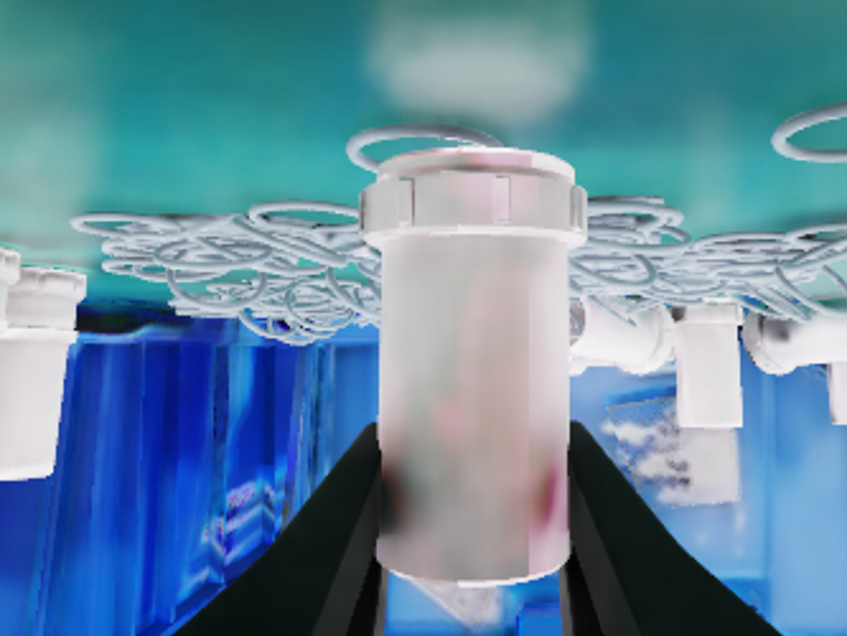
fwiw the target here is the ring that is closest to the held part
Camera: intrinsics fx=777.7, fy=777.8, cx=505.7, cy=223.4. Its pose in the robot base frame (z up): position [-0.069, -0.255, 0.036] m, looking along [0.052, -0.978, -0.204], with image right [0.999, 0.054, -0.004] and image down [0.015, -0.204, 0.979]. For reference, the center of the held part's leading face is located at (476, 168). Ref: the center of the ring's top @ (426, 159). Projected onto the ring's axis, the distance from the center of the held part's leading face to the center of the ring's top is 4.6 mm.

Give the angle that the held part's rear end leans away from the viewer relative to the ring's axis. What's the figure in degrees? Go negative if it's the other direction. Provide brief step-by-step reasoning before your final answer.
If it were straight, the held part would be seen about 74° from end-on
It's seen about 78° from end-on
Its rear end leans 78 - 74 = 4° away from the viewer, so its leading end points toward the viewer
Final answer: 4

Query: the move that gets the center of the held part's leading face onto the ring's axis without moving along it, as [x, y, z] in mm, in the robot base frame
[-7.4, -11.6, 0.0]

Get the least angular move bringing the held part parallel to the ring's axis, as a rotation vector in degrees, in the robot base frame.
[-4, 0, 0]

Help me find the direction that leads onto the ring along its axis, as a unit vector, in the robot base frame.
[0.00, 0.00, -1.00]

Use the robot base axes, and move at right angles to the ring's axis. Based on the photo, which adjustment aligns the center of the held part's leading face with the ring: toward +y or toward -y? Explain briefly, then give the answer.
Move to the right ≈ -7.1 mm, along [1.00, -0.02, 0.00]
Move away from the viewer ≈ 11.8 mm, along [-0.02, -1.00, 0.00]
y: -7.1 × -0.02 + 11.8 × -1.0 = -11.7 mm
Final answer: -y

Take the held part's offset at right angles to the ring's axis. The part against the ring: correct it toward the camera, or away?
away

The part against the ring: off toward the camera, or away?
toward the camera

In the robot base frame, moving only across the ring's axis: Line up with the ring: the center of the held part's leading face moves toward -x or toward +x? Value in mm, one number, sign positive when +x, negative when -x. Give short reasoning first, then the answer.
Move to the right ≈ -7.1 mm, along [1.00, -0.02, 0.00]
Move away from the viewer ≈ 11.8 mm, along [-0.02, -1.00, 0.00]
x: -7.1 × 1.0 + 11.8 × -0.02 = -7.3 mm
Final answer: -7.3

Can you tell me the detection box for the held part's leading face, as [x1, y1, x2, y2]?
[376, 145, 574, 185]

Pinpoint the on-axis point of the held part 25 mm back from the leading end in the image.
(474, 354)

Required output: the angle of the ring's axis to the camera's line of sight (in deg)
74

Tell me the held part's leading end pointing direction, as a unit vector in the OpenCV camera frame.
[0.00, -0.99, 0.13]

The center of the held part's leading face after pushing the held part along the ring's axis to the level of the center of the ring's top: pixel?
(476, 136)

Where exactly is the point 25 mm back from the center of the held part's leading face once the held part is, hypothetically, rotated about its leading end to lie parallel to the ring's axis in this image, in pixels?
(473, 354)

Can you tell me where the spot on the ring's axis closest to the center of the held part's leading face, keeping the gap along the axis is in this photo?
(425, 188)
